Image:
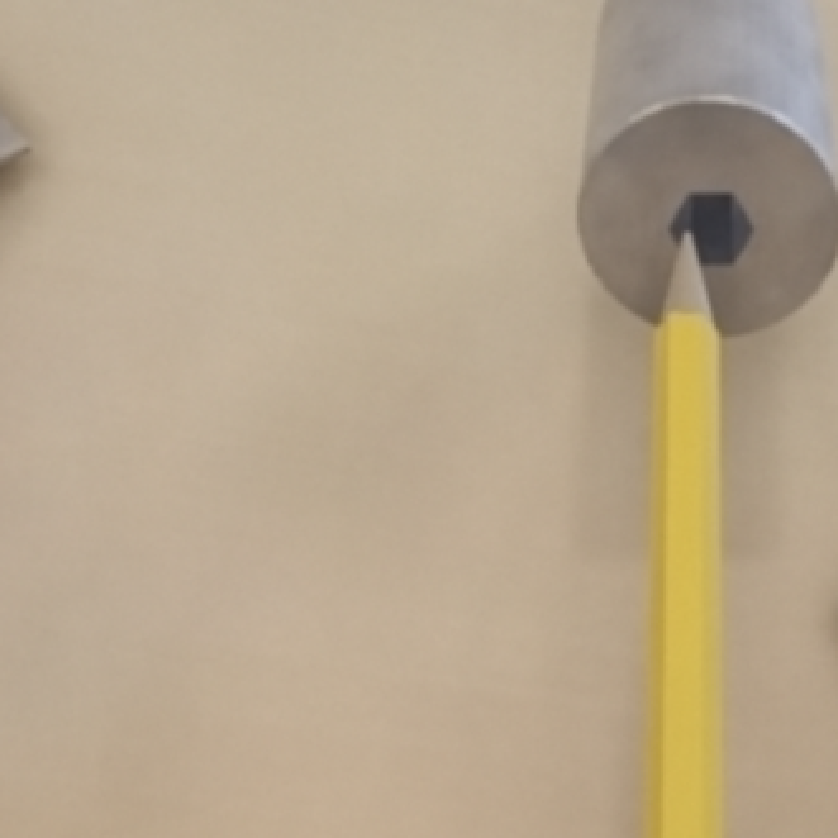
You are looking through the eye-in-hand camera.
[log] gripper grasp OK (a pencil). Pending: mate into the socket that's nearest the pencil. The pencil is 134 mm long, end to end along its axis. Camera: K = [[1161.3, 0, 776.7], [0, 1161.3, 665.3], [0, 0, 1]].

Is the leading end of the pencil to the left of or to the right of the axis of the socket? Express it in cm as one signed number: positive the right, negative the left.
-0.33

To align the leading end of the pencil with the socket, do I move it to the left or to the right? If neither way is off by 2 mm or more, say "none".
Right

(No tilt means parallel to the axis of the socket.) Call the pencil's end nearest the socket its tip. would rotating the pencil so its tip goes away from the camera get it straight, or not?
yes

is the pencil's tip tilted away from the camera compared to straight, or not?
no

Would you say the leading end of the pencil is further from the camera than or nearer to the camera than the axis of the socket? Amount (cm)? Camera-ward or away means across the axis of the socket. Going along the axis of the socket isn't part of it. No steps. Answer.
0.70 cm nearer

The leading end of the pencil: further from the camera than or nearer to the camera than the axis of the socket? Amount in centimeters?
0.70 cm nearer

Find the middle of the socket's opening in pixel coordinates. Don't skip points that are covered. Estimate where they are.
(711, 230)

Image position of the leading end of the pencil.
(687, 234)

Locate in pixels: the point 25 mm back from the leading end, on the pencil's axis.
(686, 390)

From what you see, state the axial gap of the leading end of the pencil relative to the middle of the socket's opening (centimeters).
1.22

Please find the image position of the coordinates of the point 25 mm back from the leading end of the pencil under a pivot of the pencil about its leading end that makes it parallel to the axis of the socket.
(685, 357)

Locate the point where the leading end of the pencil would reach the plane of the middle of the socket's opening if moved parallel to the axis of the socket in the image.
(687, 182)
